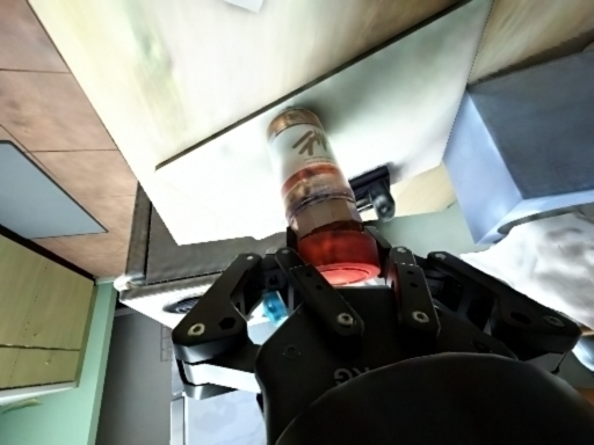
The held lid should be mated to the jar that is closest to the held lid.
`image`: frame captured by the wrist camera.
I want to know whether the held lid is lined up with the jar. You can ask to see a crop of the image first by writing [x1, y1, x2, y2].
[280, 180, 430, 330]
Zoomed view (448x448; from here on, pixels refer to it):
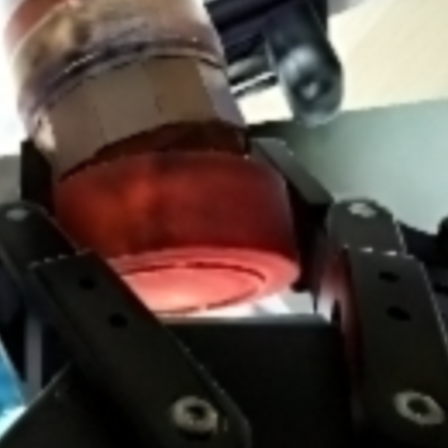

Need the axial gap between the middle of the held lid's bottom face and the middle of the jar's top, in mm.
6.9 mm

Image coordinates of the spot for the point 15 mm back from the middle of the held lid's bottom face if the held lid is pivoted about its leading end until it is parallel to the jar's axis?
[183, 265]

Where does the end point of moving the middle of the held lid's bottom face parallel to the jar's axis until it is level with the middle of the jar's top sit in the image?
[152, 177]

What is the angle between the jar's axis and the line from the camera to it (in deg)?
67°

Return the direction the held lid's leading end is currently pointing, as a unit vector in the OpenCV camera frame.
[-0.03, -0.87, 0.48]

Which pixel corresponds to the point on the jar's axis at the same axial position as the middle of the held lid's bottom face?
[161, 202]
